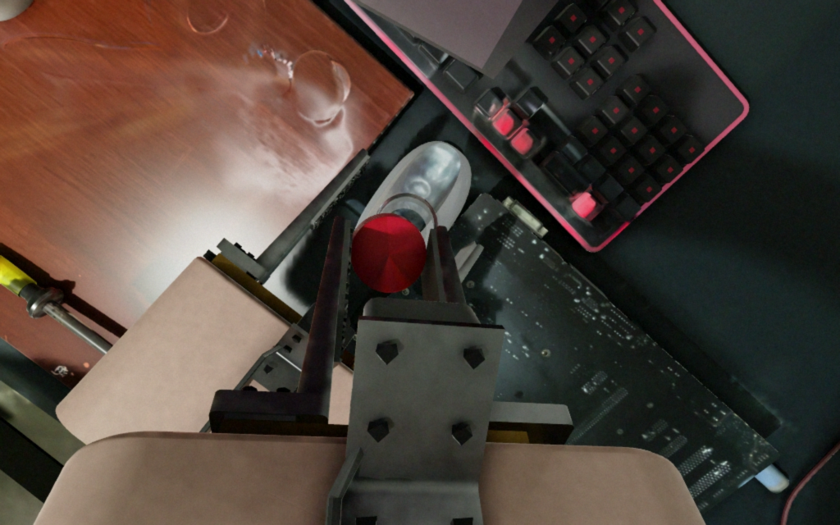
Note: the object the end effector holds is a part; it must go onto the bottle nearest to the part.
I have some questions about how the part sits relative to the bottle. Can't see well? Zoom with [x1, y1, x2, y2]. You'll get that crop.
[300, 160, 480, 340]
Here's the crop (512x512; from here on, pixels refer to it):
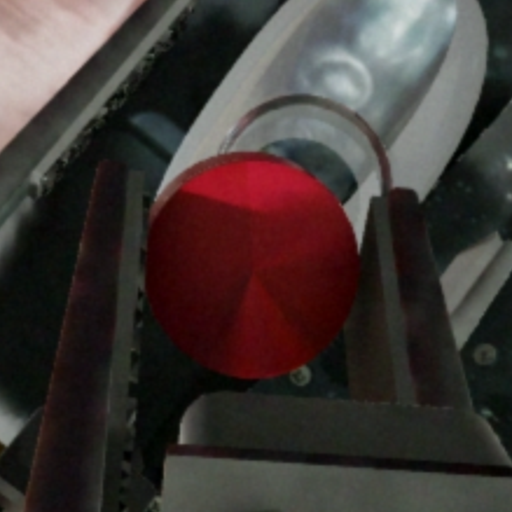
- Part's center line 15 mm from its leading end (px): (252, 268)

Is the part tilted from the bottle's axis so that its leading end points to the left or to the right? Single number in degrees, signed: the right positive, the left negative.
-8

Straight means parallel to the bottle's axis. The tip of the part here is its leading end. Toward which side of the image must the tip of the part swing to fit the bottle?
Right
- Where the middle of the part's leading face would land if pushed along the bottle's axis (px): (248, 248)
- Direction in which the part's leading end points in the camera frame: [-0.12, -0.14, 0.98]
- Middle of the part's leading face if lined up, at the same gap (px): (294, 207)
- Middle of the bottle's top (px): (296, 202)

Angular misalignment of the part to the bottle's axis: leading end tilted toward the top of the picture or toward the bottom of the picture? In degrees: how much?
Down, 4 degrees

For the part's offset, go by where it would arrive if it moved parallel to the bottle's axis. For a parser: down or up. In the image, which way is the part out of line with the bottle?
down

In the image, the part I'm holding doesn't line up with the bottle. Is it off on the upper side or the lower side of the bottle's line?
lower
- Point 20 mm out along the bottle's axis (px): (287, 224)

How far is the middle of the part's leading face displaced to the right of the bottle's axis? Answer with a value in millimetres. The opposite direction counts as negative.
-7.1

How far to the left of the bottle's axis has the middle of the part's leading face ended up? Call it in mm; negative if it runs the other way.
7.1
